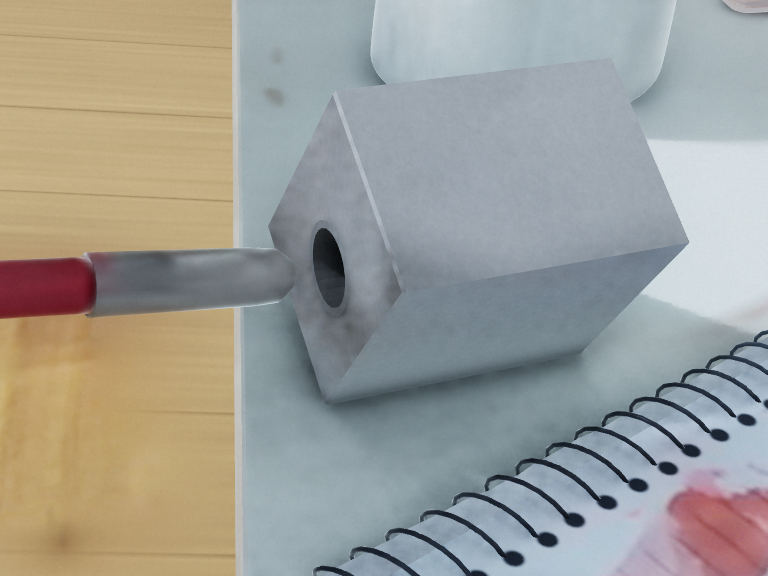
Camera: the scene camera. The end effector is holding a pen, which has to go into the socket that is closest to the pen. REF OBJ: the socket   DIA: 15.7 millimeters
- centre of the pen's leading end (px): (292, 274)
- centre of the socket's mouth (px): (328, 268)
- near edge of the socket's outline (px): (343, 265)
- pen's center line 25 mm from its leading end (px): (169, 281)
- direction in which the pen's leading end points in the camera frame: [0.88, -0.05, 0.46]
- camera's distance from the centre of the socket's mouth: 31.1 cm
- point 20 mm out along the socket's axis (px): (231, 284)
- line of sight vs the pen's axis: 66 degrees
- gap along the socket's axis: 7 mm
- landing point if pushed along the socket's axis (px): (327, 268)
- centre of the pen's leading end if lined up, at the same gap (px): (293, 274)
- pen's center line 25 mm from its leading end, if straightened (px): (168, 295)

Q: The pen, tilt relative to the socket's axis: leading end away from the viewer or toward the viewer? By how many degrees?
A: 5 degrees away

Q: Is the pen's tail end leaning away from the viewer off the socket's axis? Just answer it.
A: no

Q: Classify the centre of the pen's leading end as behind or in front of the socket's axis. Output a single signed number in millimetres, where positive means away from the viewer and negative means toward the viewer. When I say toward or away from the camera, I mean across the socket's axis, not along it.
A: 1
